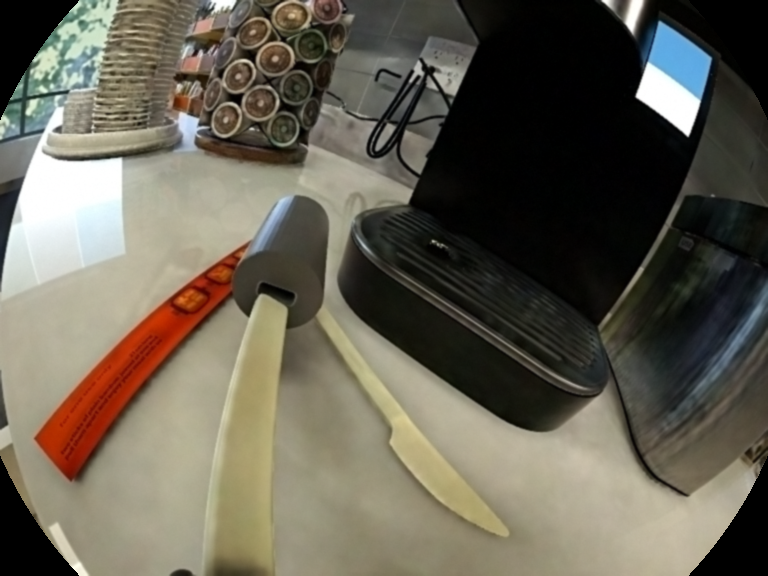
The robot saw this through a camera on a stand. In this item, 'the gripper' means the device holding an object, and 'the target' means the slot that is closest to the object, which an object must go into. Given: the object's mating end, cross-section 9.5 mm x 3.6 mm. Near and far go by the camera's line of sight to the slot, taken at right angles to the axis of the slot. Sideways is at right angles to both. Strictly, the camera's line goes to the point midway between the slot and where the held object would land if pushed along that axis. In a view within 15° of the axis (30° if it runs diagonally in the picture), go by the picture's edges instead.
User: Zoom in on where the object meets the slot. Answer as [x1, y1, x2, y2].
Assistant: [180, 240, 350, 410]
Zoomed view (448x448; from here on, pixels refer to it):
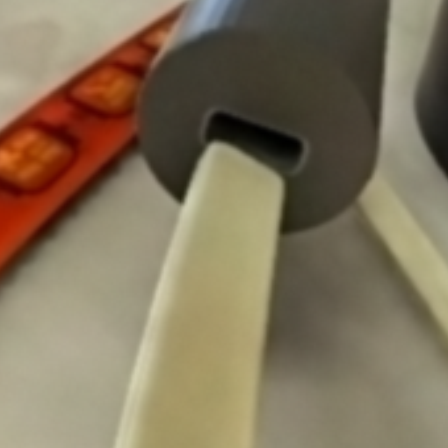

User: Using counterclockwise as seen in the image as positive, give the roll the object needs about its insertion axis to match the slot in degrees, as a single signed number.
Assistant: 14

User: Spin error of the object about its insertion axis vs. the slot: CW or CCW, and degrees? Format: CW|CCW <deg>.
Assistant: CW 14

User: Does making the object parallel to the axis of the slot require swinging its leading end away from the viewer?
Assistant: No

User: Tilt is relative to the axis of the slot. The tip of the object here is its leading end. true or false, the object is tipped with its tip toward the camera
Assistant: false

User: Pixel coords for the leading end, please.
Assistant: (245, 163)

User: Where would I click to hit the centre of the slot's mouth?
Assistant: (253, 142)

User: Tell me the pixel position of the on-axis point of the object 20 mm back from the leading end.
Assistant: (215, 294)

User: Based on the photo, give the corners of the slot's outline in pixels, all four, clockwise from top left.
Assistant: (212, 107), (307, 141), (293, 175), (201, 143)

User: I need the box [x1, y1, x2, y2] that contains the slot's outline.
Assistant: [201, 107, 307, 175]

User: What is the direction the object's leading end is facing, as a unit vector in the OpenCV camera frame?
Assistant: [-0.18, -0.50, 0.85]

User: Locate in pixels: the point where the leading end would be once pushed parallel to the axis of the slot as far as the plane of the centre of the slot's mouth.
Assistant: (251, 141)

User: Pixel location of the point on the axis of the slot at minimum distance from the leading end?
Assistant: (247, 164)

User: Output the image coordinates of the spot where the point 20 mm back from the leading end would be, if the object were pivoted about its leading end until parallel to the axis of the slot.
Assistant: (208, 308)

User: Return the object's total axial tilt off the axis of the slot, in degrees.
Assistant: 5°
